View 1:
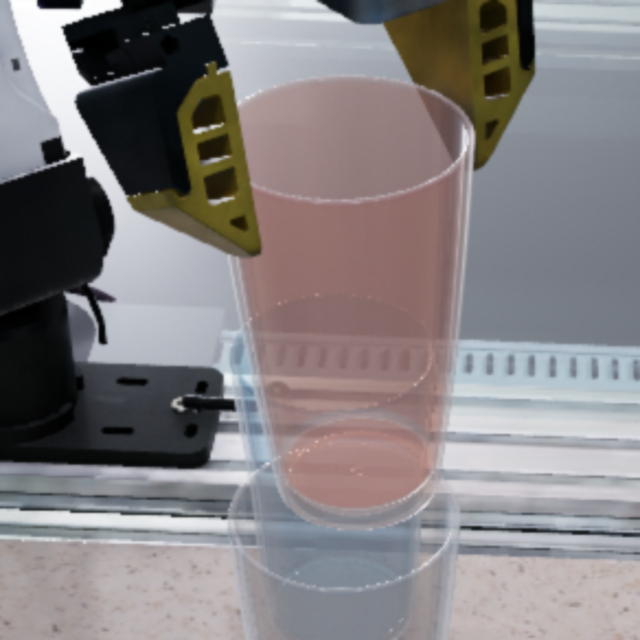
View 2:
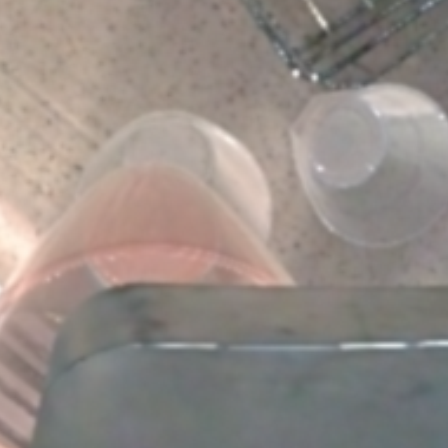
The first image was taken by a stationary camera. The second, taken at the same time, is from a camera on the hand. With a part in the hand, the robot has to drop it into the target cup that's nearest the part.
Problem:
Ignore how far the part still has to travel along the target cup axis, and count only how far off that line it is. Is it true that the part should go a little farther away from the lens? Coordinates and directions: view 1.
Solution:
No
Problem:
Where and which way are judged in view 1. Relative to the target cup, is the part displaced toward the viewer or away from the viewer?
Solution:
Away from the viewer
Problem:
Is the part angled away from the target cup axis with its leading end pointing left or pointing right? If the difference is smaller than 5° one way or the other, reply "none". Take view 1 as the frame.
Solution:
none
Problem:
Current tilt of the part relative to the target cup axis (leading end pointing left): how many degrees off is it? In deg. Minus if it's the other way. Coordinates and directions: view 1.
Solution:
-1
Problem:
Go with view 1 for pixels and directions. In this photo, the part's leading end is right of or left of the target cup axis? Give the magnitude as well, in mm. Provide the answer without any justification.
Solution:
right, 5.2 mm
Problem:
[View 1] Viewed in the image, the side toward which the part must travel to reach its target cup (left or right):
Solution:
Left
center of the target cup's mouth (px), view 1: (344, 513)
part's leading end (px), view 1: (358, 479)
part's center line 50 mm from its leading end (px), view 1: (353, 366)
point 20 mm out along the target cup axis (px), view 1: (343, 469)
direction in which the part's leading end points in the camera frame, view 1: [-0.01, 0.80, 0.60]
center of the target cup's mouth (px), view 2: (172, 217)
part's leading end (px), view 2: (150, 231)
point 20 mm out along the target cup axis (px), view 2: (173, 231)
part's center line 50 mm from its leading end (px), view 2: (150, 276)
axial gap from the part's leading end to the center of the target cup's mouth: 8.6 mm
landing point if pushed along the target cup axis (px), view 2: (150, 225)
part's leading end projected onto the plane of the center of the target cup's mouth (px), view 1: (358, 498)
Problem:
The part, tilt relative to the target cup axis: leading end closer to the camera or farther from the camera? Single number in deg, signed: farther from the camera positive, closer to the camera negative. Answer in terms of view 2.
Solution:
-1
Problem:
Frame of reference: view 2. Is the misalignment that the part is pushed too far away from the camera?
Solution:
Yes
